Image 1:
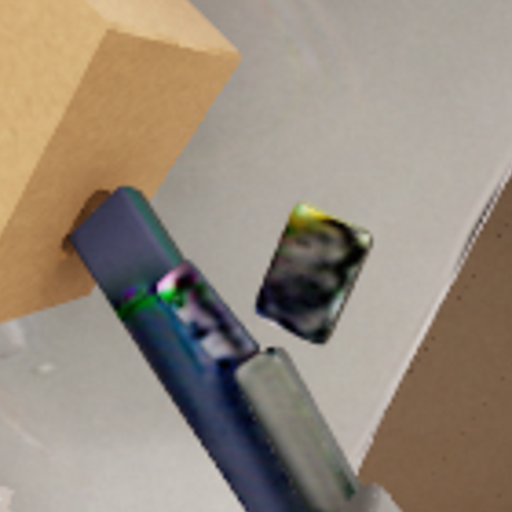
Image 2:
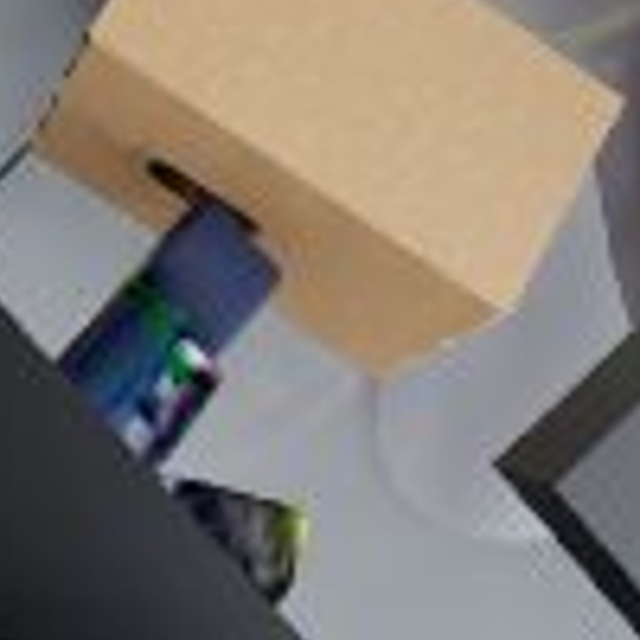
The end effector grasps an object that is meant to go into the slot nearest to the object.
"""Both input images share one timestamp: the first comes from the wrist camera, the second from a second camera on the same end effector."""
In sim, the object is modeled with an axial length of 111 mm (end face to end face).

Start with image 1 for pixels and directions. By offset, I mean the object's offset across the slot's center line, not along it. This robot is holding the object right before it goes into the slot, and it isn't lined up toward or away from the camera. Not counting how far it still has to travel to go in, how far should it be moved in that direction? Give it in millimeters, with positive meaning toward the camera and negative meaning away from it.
-5.1 mm
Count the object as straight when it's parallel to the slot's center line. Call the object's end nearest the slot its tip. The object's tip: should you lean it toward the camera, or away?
toward
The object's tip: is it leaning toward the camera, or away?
away
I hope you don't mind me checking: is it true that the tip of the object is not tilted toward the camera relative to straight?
Yes
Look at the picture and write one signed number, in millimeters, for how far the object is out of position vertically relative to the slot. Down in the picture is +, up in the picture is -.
-3.9 mm
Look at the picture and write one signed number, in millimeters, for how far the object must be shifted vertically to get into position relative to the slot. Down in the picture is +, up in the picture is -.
+3.9 mm
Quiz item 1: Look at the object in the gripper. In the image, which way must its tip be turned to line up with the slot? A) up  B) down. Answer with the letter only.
B
